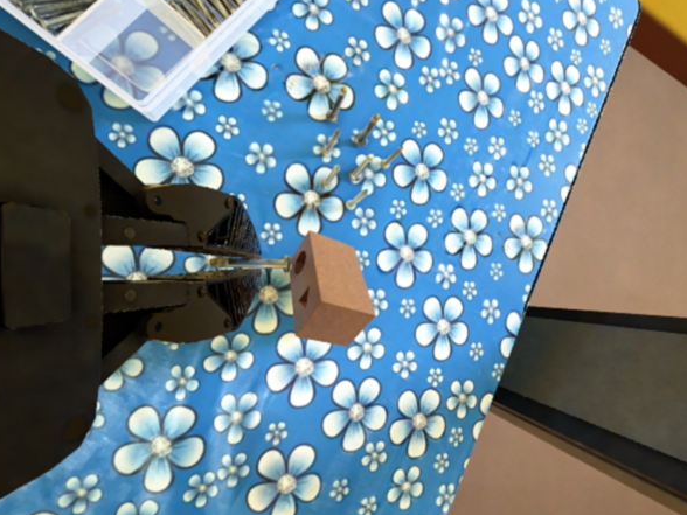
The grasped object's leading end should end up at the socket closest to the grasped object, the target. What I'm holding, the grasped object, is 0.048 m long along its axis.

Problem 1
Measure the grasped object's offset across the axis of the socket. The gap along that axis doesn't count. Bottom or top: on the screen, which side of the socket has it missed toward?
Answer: bottom
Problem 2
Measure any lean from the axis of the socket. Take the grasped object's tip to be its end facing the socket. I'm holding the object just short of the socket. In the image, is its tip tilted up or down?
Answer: Up
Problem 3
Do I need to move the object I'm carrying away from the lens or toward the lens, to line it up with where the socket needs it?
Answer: I need to move it toward the lens.
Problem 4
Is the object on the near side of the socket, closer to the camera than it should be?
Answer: No
